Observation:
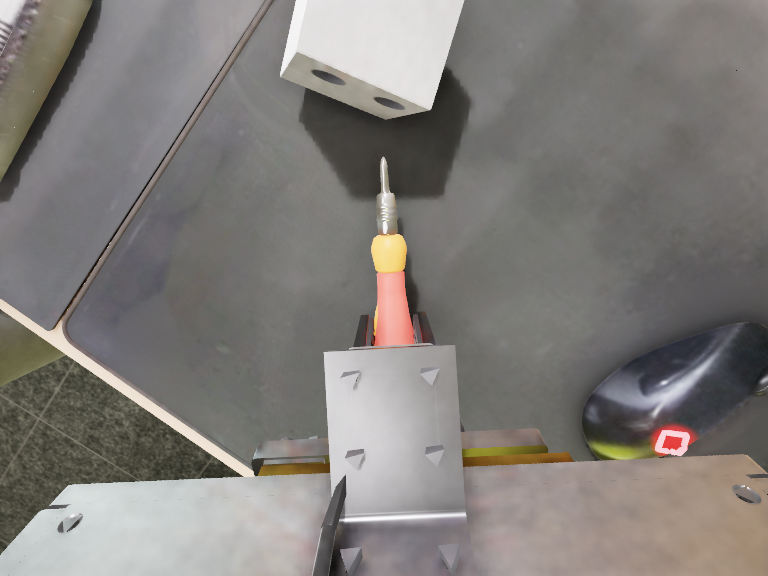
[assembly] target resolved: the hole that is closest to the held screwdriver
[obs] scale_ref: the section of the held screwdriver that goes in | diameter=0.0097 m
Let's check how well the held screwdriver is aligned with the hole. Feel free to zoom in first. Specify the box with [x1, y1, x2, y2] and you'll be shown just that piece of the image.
[270, 50, 450, 230]
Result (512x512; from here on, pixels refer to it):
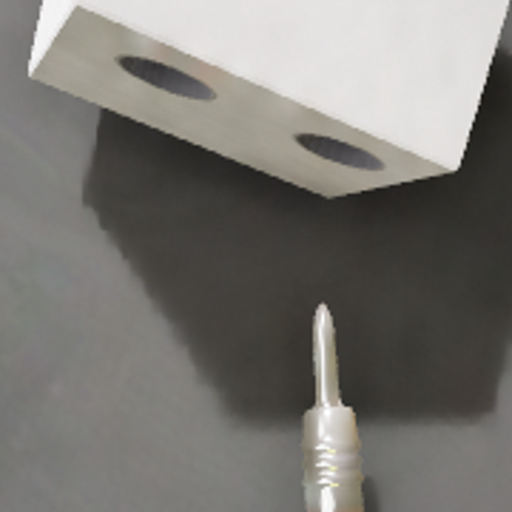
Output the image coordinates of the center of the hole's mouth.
(338, 152)
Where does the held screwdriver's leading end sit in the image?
(321, 304)
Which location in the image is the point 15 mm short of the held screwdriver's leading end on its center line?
(328, 401)
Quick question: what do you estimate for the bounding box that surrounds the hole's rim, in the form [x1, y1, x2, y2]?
[295, 134, 381, 169]
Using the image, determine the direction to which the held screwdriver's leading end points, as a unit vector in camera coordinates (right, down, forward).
[-0.07, -0.98, -0.21]
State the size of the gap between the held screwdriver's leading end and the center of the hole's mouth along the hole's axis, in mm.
22
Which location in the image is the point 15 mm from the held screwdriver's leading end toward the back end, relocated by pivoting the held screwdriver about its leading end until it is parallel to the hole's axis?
(295, 397)
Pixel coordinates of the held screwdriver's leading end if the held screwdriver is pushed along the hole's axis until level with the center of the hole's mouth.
(363, 159)
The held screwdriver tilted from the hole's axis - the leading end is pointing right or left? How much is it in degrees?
20 degrees left
